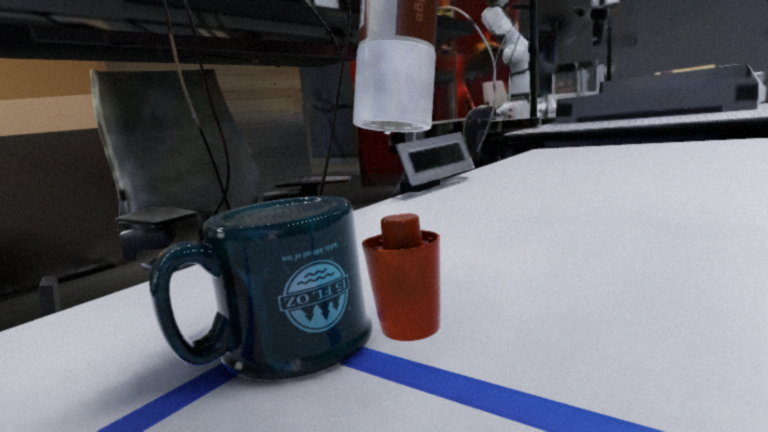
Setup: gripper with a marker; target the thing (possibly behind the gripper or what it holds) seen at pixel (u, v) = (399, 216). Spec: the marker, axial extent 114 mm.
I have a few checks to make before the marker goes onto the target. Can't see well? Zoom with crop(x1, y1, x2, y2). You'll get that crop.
crop(200, 0, 530, 330)
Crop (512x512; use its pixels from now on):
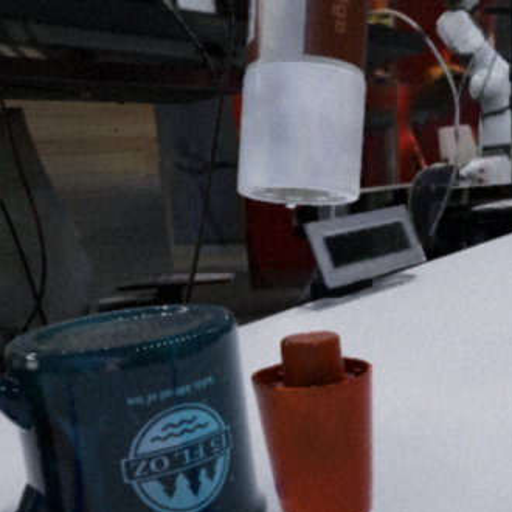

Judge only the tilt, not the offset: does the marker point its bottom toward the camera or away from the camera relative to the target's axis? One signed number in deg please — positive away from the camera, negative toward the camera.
-10

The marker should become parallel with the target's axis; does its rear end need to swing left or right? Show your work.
Bottom at (297, 196)
20 mm back along its center line: (305, 57)
If it were straight, that would be at (283, 52)
The difference has a component of 22.4 px right
At about 7.01 px/mm, that's 22.4 / 7.01 = 3.2 mm
Its rear end leans asin(3.2 / 20) = 9° that way, so its bottom points left
Answer: Left
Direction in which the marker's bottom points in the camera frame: [-0.06, 1.00, 0.04]
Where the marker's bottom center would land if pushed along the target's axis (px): (312, 336)
